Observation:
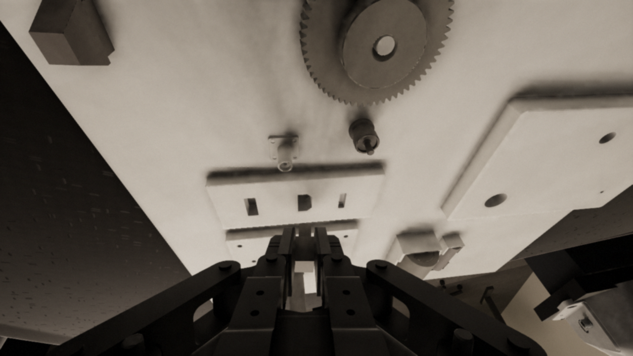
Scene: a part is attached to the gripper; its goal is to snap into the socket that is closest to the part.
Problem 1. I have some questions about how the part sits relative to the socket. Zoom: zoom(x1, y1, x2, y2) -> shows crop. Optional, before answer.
zoom(230, 170, 340, 280)
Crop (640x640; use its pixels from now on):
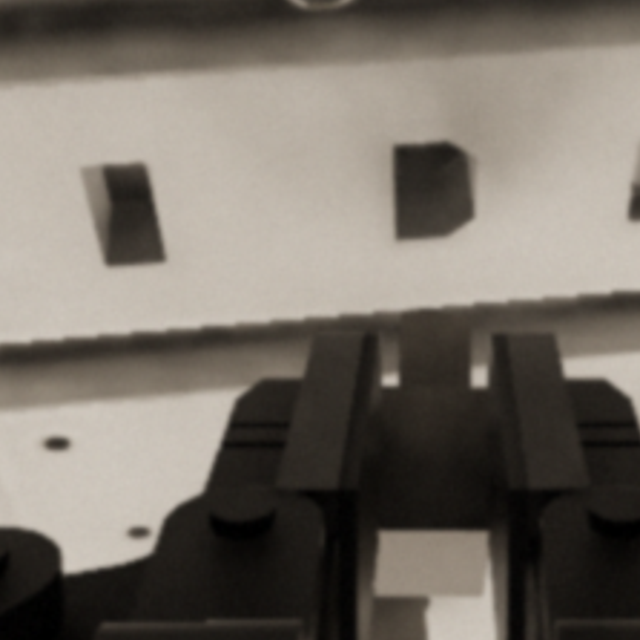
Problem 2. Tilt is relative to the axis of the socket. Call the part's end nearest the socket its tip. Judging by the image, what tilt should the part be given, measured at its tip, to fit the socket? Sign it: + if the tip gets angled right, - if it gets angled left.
-7°
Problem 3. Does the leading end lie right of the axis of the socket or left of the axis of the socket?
left
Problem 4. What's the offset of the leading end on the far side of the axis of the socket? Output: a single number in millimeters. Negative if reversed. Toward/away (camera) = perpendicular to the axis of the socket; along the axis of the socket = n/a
7.3
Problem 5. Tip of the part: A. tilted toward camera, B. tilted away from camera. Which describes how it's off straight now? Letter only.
A
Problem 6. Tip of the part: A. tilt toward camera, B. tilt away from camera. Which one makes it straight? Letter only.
B
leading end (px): (434, 344)
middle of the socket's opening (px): (436, 192)
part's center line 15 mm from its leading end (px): (432, 467)
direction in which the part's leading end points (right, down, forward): [-0.01, -0.79, 0.61]
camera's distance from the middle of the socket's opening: 18.3 cm
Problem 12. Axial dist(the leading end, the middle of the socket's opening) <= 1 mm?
no
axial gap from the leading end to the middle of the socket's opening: 16.7 mm
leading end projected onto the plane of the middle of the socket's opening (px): (422, 230)
